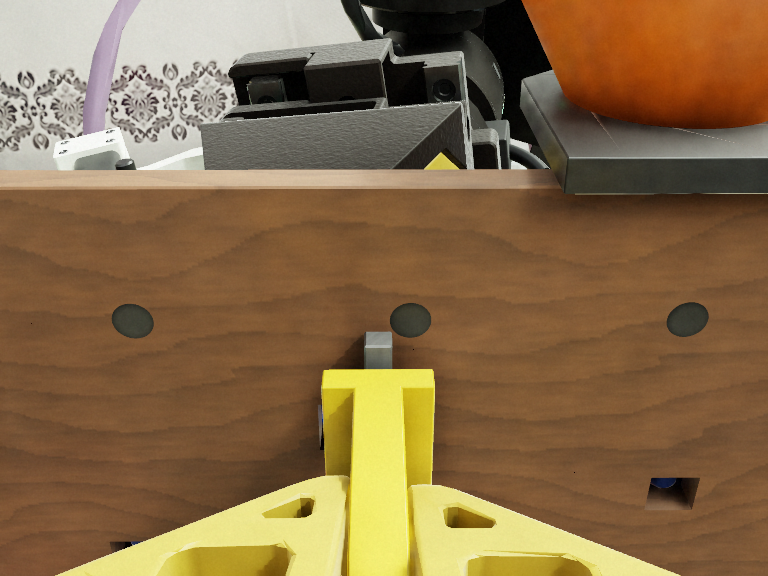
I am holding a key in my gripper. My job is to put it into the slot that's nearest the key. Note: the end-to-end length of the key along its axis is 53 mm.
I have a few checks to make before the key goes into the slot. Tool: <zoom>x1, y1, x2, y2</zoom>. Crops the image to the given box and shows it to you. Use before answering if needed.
<zoom>150, 126, 600, 576</zoom>
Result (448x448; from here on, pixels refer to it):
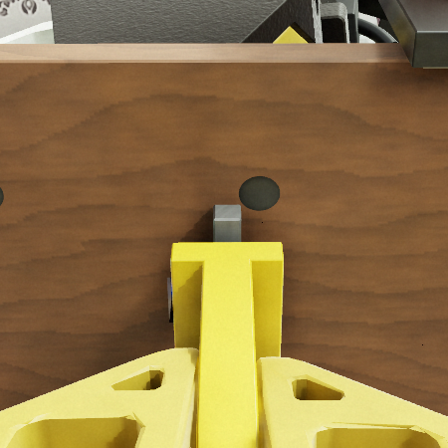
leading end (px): (227, 248)
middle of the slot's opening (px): (225, 299)
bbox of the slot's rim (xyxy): [167, 277, 283, 321]
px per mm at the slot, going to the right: 6.4
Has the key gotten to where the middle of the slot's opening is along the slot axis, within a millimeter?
yes
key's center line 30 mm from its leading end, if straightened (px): (227, 400)
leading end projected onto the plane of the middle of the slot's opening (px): (227, 245)
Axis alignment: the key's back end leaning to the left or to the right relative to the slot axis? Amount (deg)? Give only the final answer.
right, 0.1°
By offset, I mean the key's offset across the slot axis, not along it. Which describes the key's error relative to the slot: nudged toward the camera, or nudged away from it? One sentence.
It's nudged toward the camera.
